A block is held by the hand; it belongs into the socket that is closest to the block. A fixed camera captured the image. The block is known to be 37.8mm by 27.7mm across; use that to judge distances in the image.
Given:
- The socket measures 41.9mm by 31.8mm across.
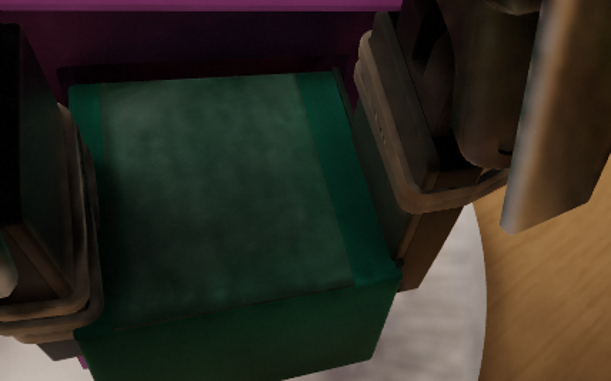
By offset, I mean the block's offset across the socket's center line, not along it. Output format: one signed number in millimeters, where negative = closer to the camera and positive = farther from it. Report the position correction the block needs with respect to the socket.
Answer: 2.3
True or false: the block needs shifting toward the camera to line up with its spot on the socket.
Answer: False
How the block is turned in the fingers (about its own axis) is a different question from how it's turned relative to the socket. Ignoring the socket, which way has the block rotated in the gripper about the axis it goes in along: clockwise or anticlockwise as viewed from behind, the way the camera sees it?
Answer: clockwise
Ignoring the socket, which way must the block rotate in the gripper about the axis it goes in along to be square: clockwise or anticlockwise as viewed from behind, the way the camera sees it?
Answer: anticlockwise
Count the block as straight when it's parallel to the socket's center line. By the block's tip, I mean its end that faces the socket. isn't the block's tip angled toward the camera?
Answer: no
